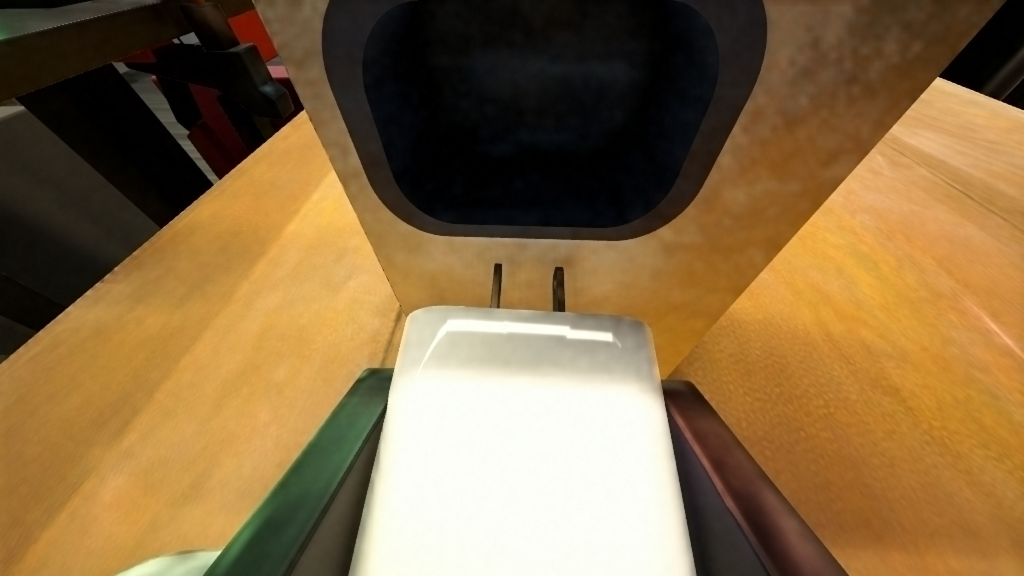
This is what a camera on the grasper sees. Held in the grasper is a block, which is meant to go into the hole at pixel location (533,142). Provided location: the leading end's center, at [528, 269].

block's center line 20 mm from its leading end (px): [525, 360]
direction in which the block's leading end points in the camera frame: [0.05, -0.87, 0.49]
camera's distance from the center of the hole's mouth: 5.1 cm
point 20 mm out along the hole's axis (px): [531, 228]
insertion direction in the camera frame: [0.05, -0.77, 0.64]
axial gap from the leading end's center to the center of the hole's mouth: 1.1 mm
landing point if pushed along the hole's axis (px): [528, 265]
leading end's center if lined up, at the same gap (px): [533, 146]
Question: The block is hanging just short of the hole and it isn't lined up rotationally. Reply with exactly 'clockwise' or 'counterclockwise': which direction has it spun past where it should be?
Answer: clockwise
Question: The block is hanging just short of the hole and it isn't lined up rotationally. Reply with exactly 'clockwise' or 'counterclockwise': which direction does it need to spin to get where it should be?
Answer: counterclockwise
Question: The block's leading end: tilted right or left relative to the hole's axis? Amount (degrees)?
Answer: 0 degrees
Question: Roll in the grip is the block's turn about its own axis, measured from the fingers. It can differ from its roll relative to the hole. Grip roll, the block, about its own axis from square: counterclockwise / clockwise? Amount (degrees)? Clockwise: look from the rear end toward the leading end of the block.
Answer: 1 degree clockwise
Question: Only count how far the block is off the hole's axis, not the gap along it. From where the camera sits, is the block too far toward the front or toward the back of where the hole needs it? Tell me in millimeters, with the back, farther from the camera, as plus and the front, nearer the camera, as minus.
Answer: +26.6 mm
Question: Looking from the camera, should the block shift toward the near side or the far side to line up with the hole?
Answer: Near side
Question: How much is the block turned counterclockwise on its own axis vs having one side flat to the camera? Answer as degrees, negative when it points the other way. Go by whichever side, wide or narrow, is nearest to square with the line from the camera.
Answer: -3
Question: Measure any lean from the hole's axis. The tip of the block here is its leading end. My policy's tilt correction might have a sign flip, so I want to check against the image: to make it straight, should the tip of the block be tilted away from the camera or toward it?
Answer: The tip should be tilted away from the camera.
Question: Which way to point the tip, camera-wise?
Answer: Away from the camera.
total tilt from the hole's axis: 10 degrees
